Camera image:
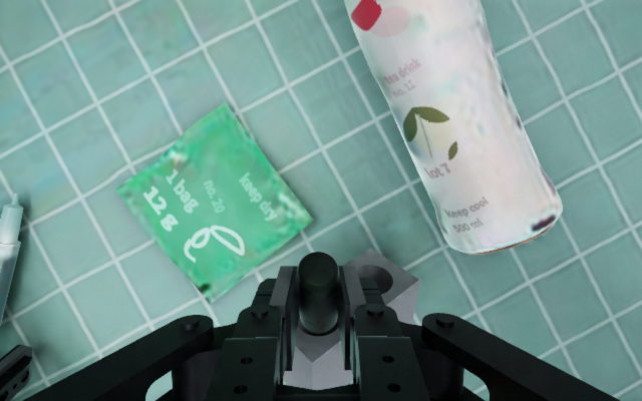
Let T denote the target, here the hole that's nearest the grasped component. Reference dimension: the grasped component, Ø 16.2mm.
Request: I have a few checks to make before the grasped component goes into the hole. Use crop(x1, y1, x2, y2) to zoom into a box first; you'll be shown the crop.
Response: crop(200, 171, 430, 401)
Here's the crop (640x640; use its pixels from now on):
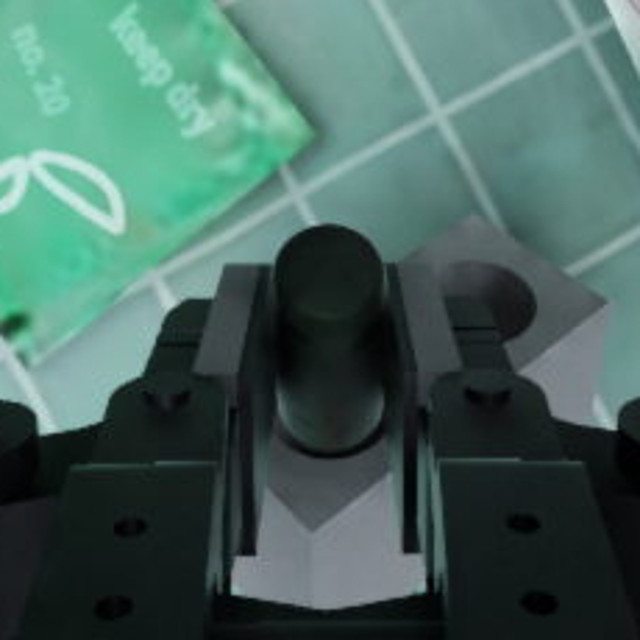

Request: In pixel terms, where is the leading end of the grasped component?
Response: [330, 399]

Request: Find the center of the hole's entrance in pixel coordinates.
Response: [330, 404]

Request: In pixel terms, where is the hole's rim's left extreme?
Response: [264, 405]

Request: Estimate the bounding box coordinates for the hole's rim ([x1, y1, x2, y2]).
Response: [264, 355, 395, 459]

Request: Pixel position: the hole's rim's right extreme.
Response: [395, 403]

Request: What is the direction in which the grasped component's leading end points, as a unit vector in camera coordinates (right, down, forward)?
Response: [0.00, 0.61, 0.79]

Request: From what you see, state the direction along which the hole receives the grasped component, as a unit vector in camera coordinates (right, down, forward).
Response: [0.00, 0.83, 0.55]

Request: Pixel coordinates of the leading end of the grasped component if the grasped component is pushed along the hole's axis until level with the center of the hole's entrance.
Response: [331, 455]

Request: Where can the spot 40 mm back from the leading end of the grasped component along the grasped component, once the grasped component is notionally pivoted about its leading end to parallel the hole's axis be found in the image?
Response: [328, 196]

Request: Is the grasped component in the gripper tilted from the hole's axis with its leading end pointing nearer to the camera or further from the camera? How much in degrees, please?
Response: further, 18.9°

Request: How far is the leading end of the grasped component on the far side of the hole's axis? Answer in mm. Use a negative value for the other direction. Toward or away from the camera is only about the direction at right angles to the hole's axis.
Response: -10.1

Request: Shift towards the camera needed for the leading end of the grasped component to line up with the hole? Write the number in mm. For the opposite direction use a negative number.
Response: -10.1

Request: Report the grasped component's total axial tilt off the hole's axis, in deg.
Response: 18.9°
